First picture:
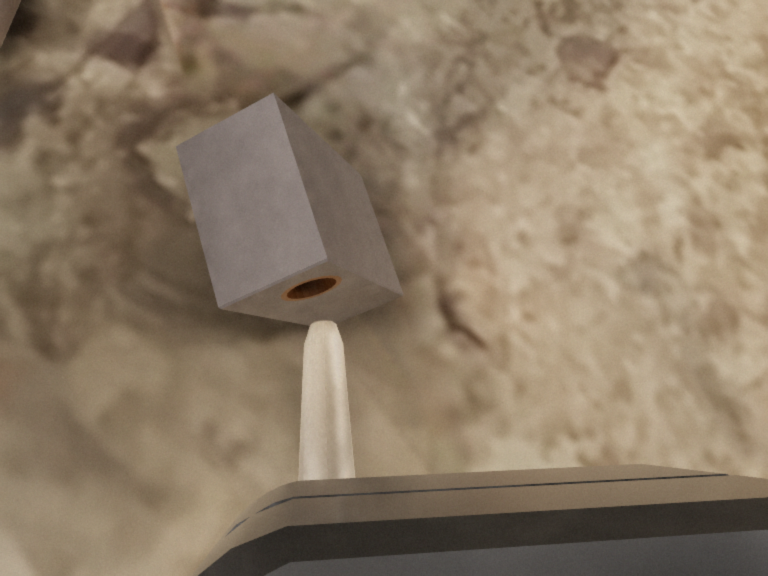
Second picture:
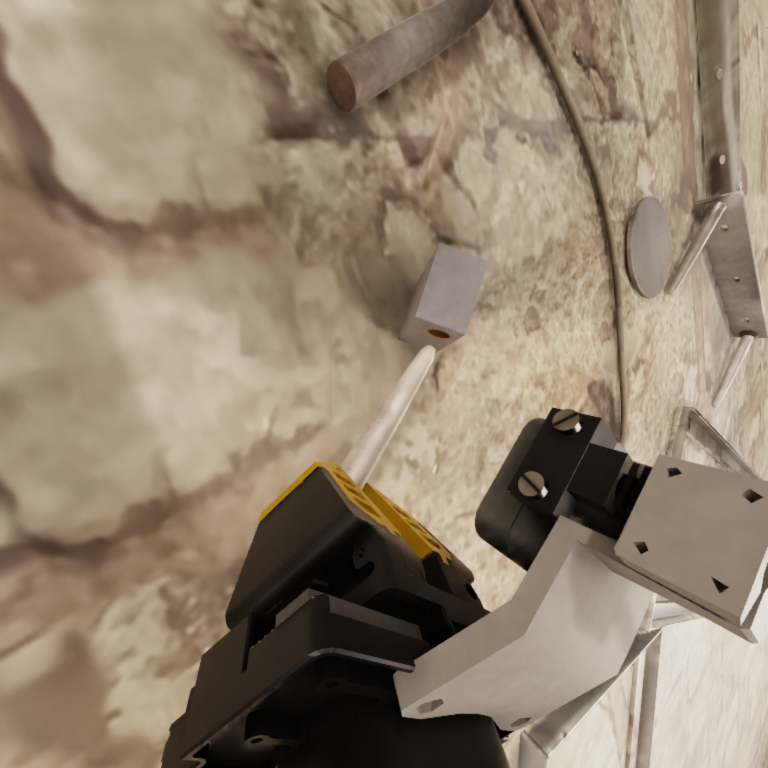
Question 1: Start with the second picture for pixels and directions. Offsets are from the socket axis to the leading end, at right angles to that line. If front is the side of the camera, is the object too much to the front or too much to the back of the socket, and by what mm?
Too much to the back, 3 mm.
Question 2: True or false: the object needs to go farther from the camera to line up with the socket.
False
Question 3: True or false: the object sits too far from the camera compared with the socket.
True
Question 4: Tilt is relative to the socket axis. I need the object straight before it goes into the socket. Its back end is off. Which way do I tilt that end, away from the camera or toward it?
Away from the camera.
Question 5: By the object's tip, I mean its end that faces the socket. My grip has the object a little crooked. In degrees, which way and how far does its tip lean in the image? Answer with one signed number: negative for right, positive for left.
-13°
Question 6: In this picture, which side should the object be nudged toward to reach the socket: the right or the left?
It should be nudged toward the right.
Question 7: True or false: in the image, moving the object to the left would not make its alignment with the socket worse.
False
